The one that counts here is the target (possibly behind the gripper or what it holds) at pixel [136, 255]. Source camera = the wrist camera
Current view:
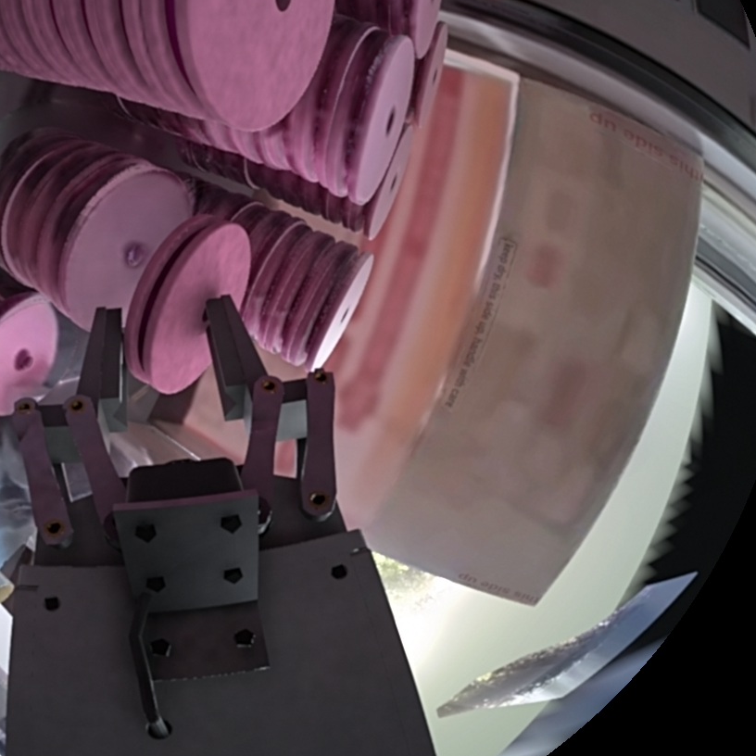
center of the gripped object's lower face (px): (181, 299)
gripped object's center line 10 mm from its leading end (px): (198, 307)
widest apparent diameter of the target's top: 180 px
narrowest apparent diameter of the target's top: 105 px
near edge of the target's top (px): (84, 222)
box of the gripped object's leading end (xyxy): [122, 213, 226, 379]
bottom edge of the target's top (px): (91, 333)
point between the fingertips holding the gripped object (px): (165, 320)
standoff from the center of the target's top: 25 mm
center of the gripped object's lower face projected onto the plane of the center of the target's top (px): (144, 277)
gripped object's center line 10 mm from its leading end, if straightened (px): (197, 309)

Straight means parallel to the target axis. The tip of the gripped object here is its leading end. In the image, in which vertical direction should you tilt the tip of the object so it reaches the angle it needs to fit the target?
Up

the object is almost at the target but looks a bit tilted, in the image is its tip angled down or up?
its tip is angled down.

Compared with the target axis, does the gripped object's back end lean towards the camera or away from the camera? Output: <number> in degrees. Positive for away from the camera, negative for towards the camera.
1

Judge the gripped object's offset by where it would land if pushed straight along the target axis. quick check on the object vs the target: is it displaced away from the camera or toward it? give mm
away from the camera, 17 mm

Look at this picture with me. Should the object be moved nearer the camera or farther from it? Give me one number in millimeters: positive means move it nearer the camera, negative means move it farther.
+17 mm

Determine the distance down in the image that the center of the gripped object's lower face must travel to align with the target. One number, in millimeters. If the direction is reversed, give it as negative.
-8
